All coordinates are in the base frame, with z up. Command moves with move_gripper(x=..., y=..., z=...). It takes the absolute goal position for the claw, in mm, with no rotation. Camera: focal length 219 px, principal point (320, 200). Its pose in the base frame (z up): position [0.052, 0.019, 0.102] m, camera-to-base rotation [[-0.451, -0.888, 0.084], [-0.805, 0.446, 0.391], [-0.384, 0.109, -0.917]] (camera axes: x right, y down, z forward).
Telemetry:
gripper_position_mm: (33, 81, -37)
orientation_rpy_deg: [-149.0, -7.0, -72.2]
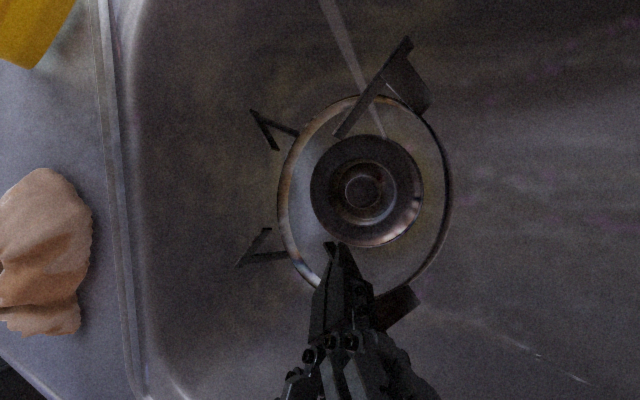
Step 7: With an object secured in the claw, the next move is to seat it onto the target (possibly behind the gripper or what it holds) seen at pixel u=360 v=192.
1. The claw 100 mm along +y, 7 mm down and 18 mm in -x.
move_gripper(x=15, y=181, z=-44)
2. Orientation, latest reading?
[-149.0, -7.0, -72.2]
